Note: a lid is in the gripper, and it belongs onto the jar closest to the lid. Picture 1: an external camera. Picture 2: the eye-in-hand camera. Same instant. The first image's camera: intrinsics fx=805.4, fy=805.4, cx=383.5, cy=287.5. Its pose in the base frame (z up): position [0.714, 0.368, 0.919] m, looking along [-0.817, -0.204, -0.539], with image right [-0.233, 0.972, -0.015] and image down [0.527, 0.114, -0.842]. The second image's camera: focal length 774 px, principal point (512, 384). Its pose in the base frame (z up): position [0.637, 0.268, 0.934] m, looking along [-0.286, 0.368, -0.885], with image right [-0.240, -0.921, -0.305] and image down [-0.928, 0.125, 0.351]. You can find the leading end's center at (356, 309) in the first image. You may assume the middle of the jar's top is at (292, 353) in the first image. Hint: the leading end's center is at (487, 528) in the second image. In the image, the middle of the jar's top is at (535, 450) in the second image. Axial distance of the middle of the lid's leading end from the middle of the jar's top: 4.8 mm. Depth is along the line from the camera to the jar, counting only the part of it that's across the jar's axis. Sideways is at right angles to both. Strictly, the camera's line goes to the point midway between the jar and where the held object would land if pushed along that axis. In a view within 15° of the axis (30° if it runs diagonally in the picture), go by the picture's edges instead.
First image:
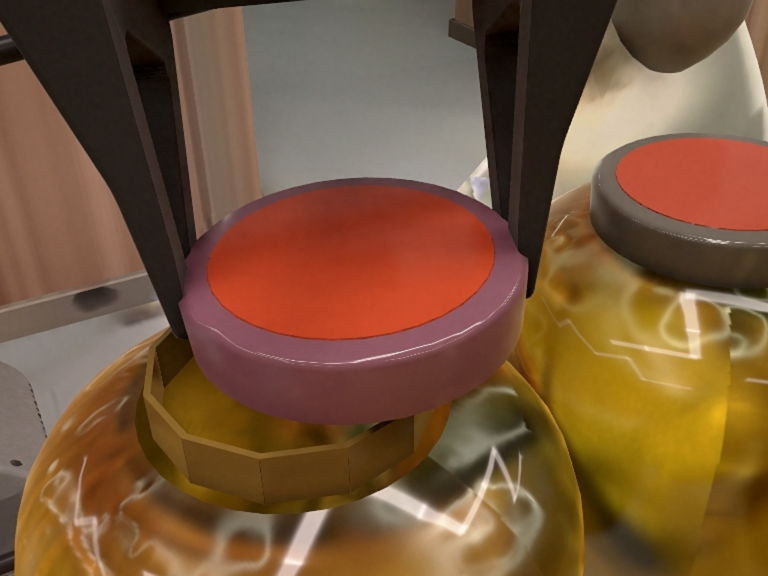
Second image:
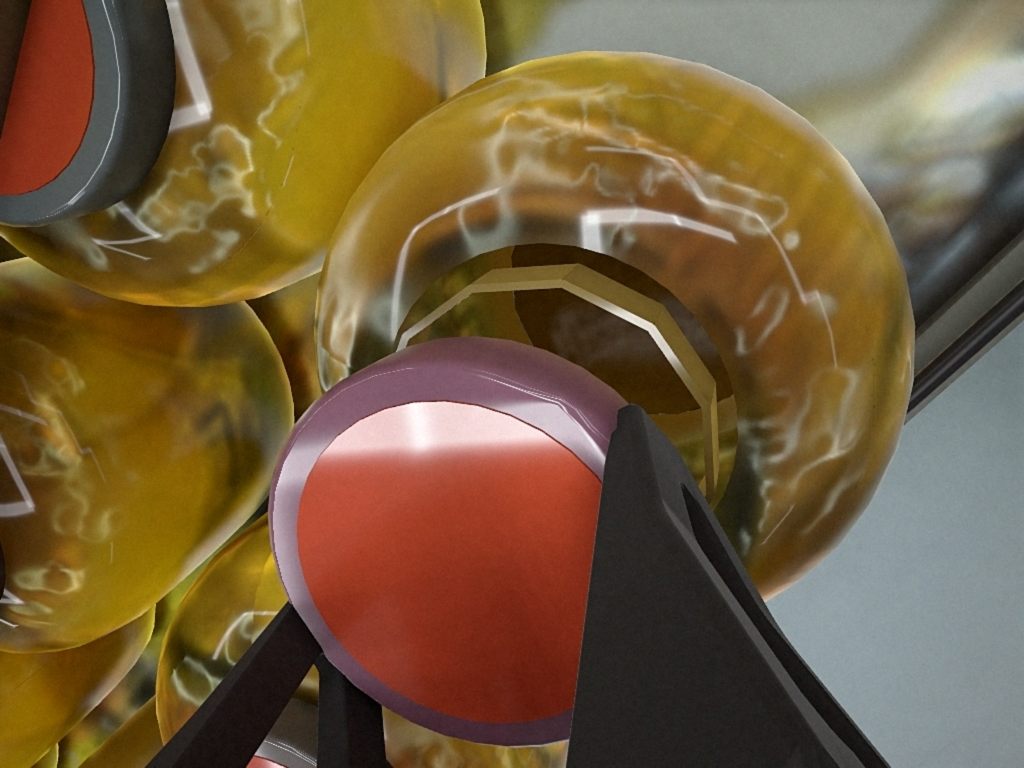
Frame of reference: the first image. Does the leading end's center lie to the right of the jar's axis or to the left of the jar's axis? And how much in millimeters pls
Right, 14.3 mm

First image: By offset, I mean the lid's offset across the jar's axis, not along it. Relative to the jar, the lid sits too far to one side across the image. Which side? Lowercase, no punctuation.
right

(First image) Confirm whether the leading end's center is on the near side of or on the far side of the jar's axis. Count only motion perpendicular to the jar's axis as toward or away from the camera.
Far side

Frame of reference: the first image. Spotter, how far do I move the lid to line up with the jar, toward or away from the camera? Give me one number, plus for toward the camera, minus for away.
+8.0 mm

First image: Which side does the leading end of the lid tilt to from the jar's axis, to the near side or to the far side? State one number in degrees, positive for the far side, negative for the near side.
+1.5

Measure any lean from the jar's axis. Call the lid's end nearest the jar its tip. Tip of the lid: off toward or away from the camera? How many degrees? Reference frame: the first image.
Away, 1.5°
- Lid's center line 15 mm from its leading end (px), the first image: (350, 251)
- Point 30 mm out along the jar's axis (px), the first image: (281, 229)
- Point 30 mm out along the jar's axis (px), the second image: (476, 540)
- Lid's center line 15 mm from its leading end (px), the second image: (459, 572)
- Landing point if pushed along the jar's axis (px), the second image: (496, 515)
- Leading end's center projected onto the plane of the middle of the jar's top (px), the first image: (357, 327)

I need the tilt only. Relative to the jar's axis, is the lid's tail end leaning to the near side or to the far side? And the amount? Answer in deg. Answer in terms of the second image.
Near side, 3.1 degrees

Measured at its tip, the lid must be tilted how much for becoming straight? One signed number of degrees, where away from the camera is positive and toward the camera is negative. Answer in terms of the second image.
-3.1°
